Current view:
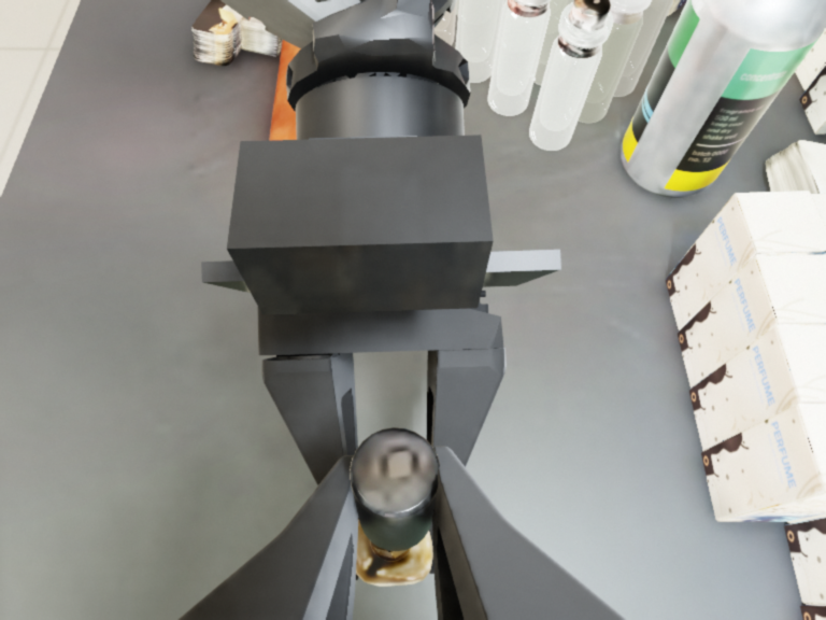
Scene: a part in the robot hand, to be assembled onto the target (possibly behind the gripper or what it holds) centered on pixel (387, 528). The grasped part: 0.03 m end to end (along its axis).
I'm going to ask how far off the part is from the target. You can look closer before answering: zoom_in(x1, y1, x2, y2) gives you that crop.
zoom_in(300, 420, 450, 570)
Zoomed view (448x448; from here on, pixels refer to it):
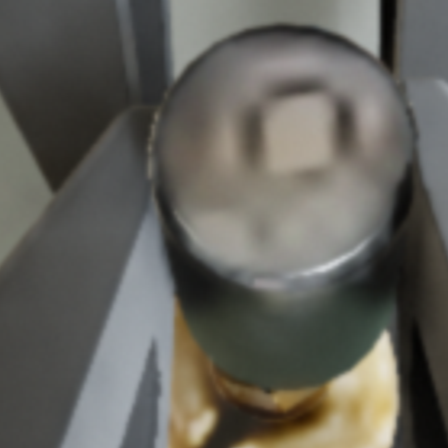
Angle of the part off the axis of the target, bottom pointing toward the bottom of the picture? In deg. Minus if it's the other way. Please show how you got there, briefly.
Bottom at (287, 277)
20 mm back along its center line: (286, 195)
If it were straight, that would be at (281, 233)
The difference has a component of 38.0 px toward the top of the picture
At about 16.75 px/mm, that's 38.0 / 16.75 = 2.3 mm
Its top leans asin(2.3 / 20) = 7° that way, so its bottom points toward the bottom of the picture
=> 7
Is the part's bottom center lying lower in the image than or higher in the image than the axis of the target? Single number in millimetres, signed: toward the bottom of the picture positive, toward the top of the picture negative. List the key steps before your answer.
Bottom at (287, 277), target at (263, 322)
Gap along the axis ≈ 33.3 mm
Pushed straight on, it lands at (295, 327)
Its miss has a component of 6.0 px toward the bottom of the picture
Scale that way ≈ 11.9 px/mm
Offset = 6.0 / 11.9 = 0.5 mm
=> 0.5
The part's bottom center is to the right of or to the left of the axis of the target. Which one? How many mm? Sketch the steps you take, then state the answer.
Bottom at (287, 277), target at (263, 322)
Gap along the axis ≈ 33.3 mm
Pushed straight on, it lands at (295, 327)
Its miss has a component of 32.4 px right
Scale that way ≈ 11.25 px/mm
Offset = 32.4 / 11.25 = 2.9 mm
=> Right, 2.9 mm
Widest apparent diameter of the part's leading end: 227 px
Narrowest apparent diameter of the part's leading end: 220 px
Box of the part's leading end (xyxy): [177, 168, 397, 394]
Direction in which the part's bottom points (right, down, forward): [-0.02, 0.55, 0.83]
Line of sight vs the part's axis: 14°
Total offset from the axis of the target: 2.9 mm
